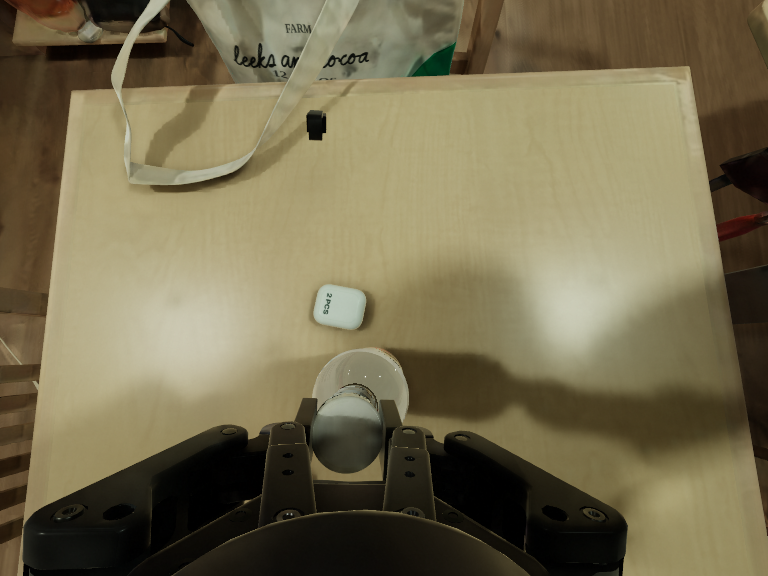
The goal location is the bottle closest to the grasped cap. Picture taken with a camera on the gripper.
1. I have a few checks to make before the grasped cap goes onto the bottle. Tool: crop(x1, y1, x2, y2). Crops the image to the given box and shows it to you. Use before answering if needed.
crop(310, 350, 430, 470)
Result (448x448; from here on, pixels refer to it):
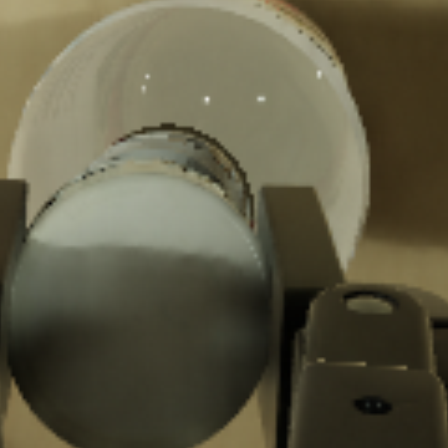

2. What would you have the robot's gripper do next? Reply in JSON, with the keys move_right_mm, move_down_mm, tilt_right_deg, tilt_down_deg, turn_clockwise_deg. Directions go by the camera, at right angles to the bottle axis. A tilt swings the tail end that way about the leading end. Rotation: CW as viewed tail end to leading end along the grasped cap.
{"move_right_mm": 0.0, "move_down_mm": -3.3, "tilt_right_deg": -8, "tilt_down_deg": 5, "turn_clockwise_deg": 0}

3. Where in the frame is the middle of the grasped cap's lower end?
[138, 287]

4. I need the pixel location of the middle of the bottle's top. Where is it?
[151, 240]

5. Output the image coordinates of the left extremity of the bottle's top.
[60, 240]

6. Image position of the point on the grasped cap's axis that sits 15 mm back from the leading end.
[140, 304]

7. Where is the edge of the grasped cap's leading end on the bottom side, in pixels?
[137, 423]

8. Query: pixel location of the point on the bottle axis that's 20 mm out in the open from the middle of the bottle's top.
[132, 270]

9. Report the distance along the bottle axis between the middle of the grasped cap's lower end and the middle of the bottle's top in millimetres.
Can't tell exactly when looking along the axis: about 0 to 20 mm. A side view would settle it.

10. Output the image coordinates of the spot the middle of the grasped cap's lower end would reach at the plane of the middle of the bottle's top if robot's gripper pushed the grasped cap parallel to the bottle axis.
[151, 265]

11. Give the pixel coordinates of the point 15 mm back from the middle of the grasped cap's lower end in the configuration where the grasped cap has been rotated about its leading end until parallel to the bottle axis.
[123, 315]
